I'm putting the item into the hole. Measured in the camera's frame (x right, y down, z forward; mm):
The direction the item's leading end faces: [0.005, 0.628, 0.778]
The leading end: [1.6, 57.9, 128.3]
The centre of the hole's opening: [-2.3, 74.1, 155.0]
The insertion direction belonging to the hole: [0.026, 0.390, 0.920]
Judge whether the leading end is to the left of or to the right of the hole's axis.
Right

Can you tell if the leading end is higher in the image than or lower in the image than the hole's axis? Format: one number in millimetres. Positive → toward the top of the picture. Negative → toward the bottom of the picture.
4.5

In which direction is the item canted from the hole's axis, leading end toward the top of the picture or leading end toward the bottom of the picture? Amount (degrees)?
Down, 16 degrees

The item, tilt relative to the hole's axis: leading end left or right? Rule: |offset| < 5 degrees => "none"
none
